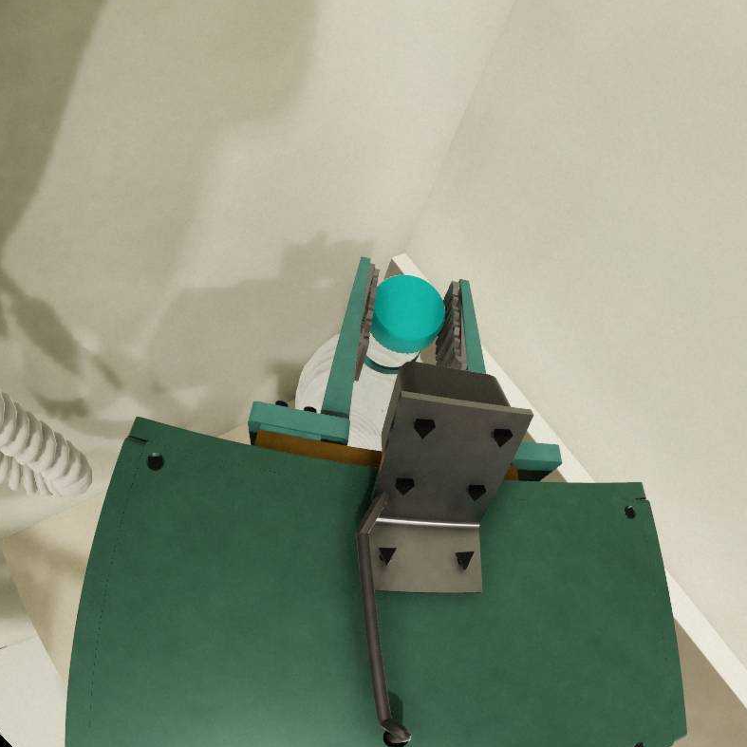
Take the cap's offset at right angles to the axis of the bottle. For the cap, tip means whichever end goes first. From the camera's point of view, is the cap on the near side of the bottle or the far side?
The far side.
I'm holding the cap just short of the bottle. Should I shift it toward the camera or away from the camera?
I should shift it toward the camera.
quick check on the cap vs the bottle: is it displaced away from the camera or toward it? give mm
away from the camera, 2.5 mm
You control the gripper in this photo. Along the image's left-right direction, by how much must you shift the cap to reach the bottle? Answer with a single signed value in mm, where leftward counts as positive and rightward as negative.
+1.6 mm
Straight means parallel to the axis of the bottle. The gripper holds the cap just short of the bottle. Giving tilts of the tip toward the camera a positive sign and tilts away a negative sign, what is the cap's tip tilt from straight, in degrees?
-8.0°
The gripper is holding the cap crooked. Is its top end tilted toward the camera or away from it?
toward
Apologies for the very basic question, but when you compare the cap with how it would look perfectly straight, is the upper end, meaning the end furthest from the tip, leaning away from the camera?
No
